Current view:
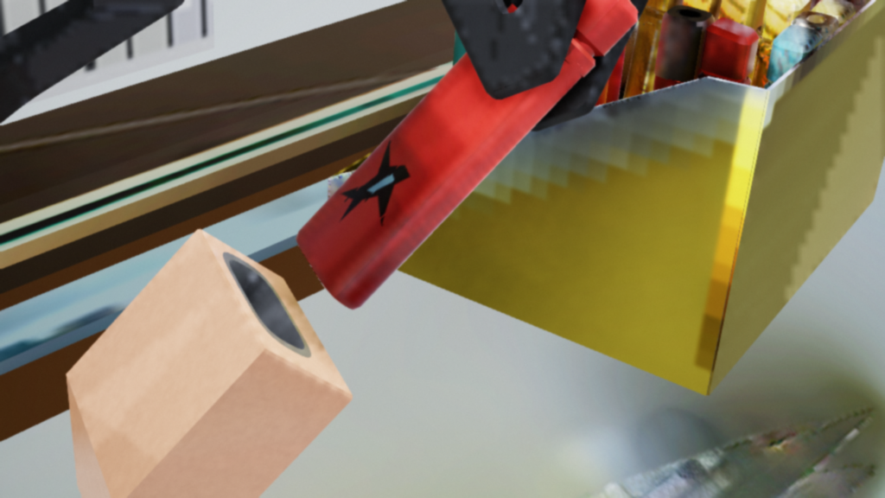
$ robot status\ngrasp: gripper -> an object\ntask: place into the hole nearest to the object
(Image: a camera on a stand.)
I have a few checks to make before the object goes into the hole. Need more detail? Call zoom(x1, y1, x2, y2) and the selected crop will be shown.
zoom(110, 30, 560, 480)
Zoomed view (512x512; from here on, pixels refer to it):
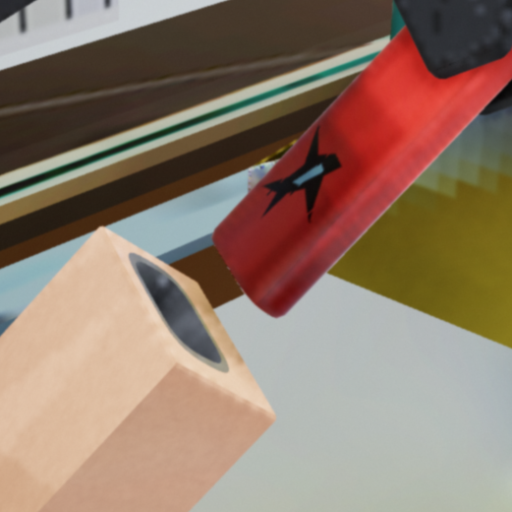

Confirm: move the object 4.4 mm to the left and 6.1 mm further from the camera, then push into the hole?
No. That move goes the wrong way. Move the object 4.4 mm to the left and 6.1 mm nearer to the camera. Then guide it straight in.

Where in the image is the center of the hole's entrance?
(178, 311)

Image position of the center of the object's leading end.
(242, 278)

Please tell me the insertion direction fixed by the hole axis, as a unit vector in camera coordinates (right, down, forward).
[-0.68, 0.72, 0.16]

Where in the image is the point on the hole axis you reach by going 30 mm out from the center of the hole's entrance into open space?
(294, 185)

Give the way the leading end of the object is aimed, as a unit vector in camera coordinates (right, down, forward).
[-0.68, 0.71, 0.16]

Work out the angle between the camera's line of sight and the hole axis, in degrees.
74

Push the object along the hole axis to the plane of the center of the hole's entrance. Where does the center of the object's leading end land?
(202, 321)
